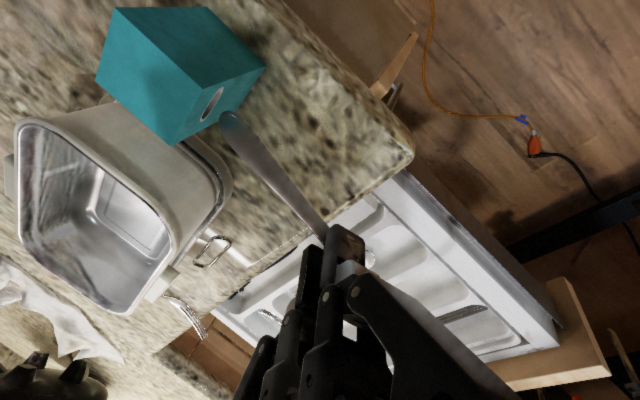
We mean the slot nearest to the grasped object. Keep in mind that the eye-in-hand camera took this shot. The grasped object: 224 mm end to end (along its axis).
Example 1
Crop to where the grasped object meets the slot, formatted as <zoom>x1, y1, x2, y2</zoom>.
<zoom>140, 80, 310, 250</zoom>
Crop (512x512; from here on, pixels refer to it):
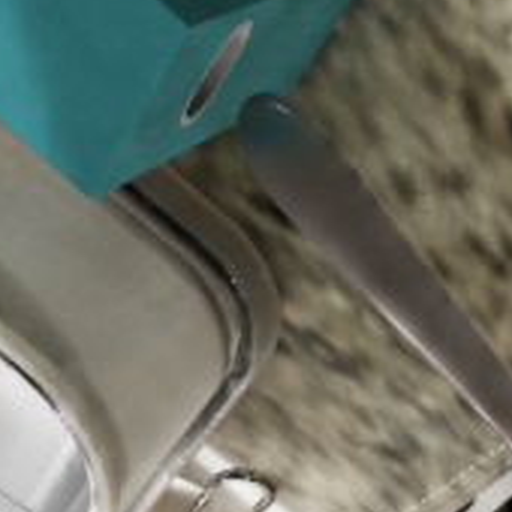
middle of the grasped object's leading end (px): (245, 102)
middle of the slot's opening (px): (215, 75)
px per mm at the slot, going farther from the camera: 1.7
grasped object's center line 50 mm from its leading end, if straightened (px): (445, 287)
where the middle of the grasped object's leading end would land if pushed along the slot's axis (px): (225, 84)
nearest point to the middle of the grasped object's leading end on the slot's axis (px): (236, 94)

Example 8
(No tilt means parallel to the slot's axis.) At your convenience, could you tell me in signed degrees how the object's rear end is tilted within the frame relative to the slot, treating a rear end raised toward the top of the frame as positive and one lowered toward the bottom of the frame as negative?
-7°

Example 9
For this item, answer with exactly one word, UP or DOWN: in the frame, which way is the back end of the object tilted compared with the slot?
DOWN

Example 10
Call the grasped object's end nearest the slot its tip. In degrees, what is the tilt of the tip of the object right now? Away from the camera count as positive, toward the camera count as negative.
+9°

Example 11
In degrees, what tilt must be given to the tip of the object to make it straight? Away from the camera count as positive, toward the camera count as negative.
-9°

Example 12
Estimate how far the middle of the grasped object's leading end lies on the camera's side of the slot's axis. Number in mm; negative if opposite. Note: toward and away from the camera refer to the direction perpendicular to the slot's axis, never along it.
-8
